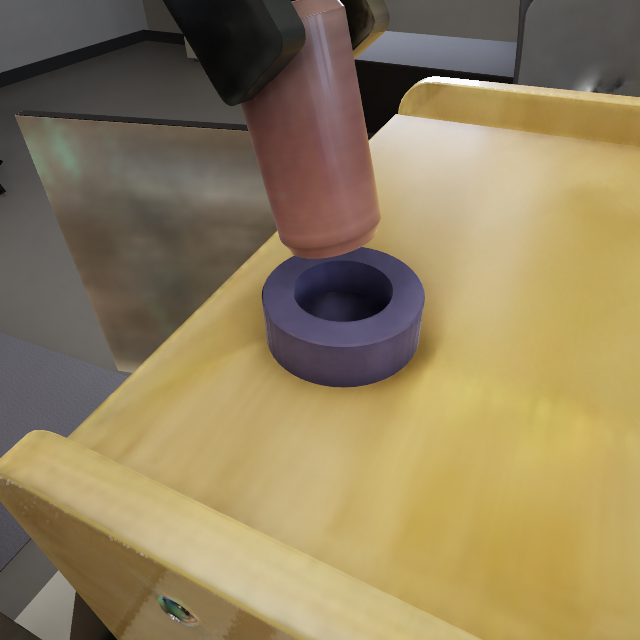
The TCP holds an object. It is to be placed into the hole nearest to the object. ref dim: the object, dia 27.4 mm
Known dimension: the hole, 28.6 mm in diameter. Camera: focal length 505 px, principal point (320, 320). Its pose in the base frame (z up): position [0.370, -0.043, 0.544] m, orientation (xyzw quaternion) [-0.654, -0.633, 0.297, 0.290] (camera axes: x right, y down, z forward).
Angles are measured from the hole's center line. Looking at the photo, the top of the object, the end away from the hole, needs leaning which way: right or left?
right
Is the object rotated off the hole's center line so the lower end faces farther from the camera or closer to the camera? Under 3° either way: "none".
Closer
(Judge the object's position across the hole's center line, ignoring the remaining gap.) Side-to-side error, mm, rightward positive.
-2.7 mm
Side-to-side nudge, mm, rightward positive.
2.7 mm
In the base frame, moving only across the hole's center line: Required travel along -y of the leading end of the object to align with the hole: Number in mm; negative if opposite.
-2.7
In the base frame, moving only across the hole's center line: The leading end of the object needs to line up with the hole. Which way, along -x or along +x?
+x
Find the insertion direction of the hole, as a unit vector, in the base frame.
[0.00, 0.00, -1.00]
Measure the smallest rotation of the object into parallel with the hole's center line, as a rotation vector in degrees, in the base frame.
[-12, 10, 0]
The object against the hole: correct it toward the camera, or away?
toward the camera
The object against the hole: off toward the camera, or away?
away
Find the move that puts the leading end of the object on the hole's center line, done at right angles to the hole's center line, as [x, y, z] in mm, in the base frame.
[1.4, 2.7, 0.0]
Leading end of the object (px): (333, 238)
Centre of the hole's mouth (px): (342, 288)
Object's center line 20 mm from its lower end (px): (315, 164)
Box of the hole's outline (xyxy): [292, 260, 392, 321]
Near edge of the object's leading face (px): (330, 258)
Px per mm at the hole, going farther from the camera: 2.1
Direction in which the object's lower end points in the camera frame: [0.23, 0.83, 0.50]
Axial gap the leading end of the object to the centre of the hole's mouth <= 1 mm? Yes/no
No
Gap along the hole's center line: 15.9 mm
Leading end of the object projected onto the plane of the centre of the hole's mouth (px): (333, 286)
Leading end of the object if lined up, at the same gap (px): (343, 241)
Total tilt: 15°
